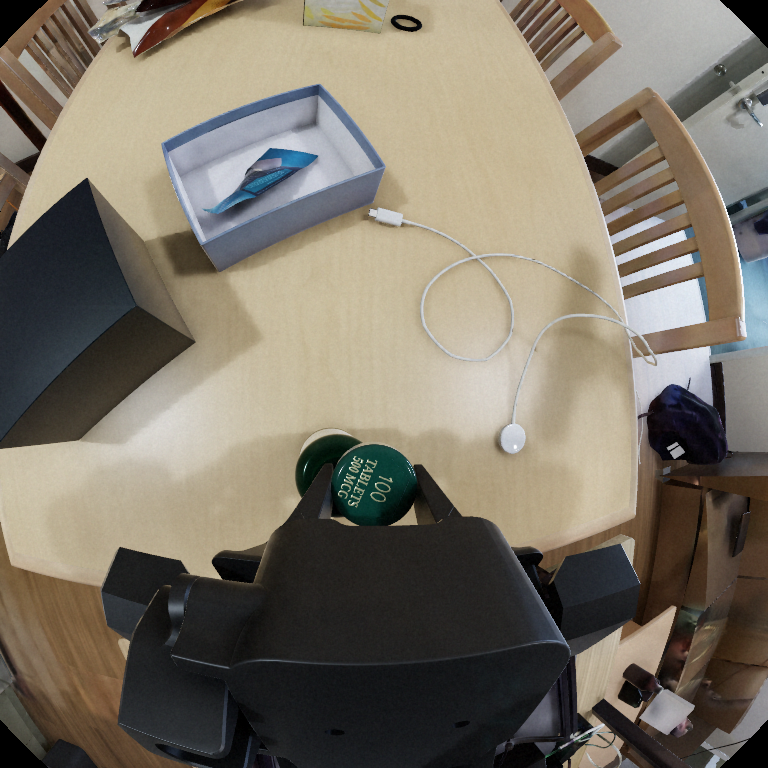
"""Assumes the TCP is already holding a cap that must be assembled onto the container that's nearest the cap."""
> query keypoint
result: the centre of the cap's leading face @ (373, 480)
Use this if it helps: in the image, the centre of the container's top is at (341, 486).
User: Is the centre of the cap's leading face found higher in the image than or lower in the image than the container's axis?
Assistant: Higher
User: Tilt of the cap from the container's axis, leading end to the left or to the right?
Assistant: Right
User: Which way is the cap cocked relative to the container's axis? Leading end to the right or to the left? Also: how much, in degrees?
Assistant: 8° right
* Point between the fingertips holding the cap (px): (370, 471)
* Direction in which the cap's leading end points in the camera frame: [-0.07, 0.07, 1.00]
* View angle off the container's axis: 13°
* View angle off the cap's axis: 12°
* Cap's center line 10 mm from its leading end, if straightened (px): (376, 484)
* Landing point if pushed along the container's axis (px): (370, 477)
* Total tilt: 8°
